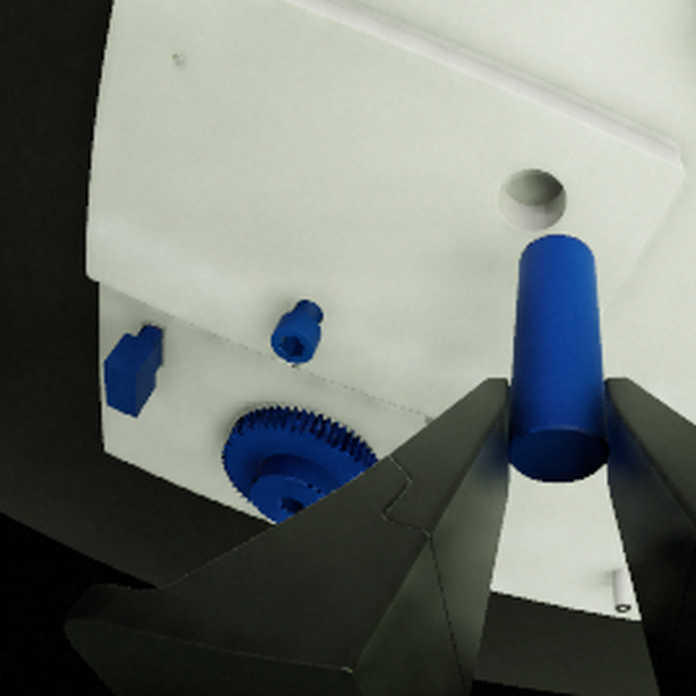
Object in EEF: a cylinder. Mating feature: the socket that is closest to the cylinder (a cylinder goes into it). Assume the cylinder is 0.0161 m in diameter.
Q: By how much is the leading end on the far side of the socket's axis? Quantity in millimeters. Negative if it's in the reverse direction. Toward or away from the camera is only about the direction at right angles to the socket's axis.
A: 1

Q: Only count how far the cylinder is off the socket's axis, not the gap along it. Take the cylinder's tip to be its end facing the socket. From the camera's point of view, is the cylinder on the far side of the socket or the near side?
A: The far side
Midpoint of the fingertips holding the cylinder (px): (558, 394)
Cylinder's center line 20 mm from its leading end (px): (557, 329)
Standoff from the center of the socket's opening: 26 mm
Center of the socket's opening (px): (531, 201)

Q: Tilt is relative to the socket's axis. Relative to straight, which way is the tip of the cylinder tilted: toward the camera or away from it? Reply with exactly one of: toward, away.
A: toward

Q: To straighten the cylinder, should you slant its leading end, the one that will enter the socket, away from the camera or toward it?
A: away
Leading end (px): (557, 263)
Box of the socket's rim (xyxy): [497, 169, 566, 231]
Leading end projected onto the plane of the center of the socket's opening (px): (557, 206)
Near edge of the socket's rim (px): (532, 169)

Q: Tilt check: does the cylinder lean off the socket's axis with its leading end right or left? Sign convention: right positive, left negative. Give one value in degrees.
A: 0

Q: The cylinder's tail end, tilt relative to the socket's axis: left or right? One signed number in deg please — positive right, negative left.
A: 0
